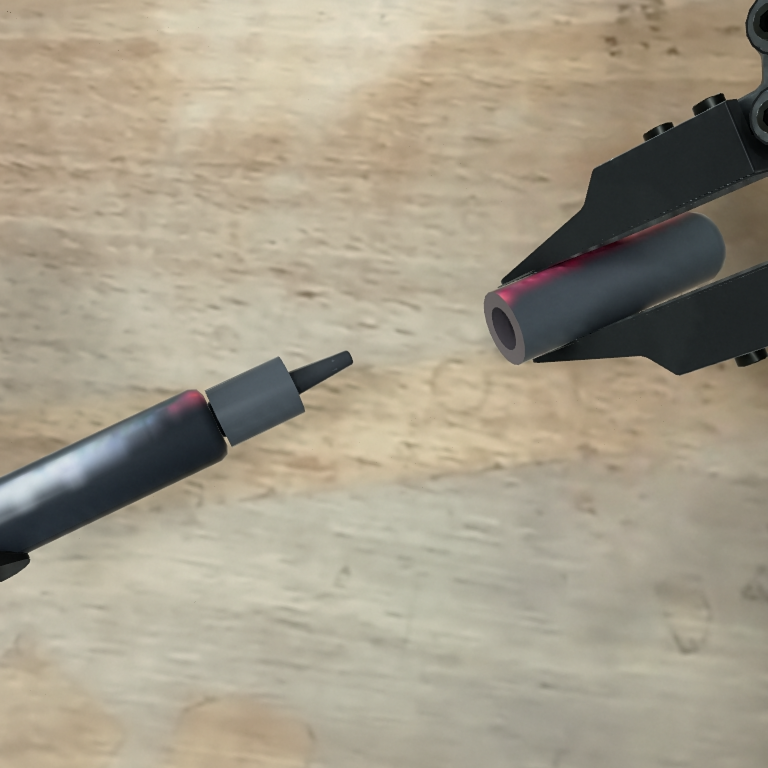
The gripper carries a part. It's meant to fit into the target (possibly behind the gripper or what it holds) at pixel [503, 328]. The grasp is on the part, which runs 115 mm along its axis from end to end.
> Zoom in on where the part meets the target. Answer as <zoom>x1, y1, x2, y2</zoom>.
<zoom>130, 60, 600, 530</zoom>
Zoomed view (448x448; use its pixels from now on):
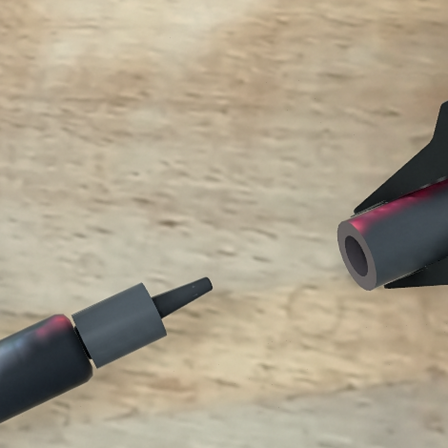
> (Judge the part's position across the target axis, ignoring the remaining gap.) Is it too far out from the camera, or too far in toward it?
Too far out from the camera, 3 mm.
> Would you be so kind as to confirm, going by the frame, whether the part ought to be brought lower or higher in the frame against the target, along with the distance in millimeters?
Lower, 6 mm
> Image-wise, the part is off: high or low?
High
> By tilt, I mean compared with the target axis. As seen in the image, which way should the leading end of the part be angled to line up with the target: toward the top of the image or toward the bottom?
bottom
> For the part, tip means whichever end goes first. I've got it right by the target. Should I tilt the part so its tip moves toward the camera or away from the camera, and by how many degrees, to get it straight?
Tip away from the camera, 4°
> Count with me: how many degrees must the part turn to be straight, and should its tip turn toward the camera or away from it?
4 degrees, away from the camera.
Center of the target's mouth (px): (356, 256)
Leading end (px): (210, 282)
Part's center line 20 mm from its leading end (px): (118, 325)
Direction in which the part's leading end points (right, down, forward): [0.89, -0.43, 0.17]
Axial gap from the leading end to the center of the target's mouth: 30 mm
